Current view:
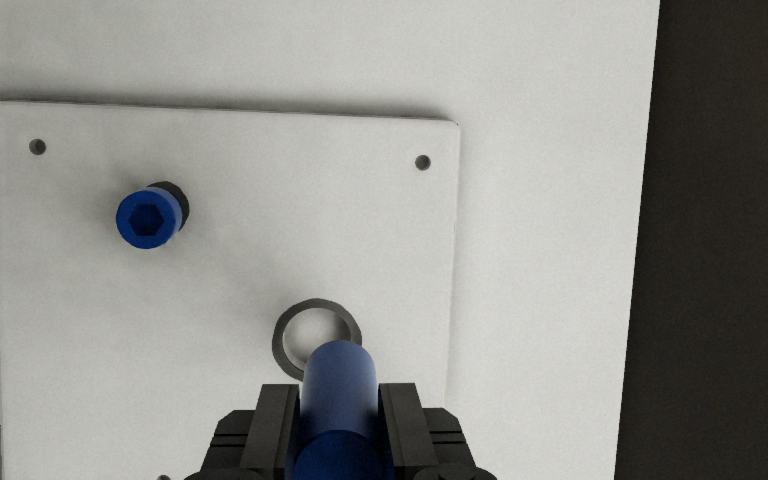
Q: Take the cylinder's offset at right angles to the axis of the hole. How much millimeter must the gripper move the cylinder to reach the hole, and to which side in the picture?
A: 5.8 mm to the left
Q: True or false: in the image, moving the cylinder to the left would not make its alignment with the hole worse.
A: True
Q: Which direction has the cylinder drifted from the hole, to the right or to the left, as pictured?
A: It has drifted to the right.
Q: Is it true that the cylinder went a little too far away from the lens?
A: Yes
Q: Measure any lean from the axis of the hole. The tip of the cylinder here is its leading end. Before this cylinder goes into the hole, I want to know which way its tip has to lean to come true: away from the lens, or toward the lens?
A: Away from the lens
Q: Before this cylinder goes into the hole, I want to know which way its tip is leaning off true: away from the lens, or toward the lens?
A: Toward the lens
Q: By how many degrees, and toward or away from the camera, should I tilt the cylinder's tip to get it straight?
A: 2 degrees, away from the camera.
